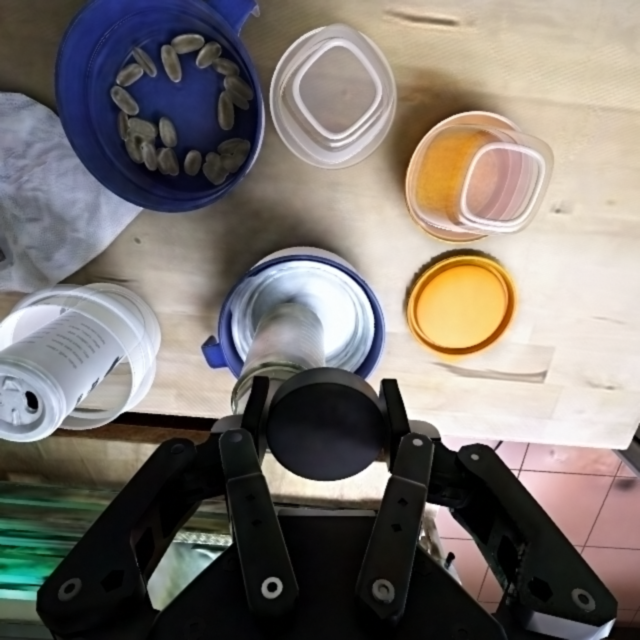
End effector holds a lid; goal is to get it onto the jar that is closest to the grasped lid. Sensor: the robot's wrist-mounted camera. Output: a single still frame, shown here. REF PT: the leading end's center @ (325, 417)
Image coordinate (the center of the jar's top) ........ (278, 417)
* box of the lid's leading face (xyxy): [268, 366, 382, 462]
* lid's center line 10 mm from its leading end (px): (325, 431)
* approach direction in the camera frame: [0.00, -0.37, 0.93]
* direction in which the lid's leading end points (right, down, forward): [0.01, -0.37, 0.93]
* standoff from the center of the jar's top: 16.6 mm
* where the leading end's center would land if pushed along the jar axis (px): (324, 396)
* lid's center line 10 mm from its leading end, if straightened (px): (325, 431)
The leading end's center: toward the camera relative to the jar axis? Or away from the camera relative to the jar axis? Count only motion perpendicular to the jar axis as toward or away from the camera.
toward
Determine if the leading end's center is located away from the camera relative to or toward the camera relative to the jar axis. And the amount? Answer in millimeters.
toward, 13.1 mm
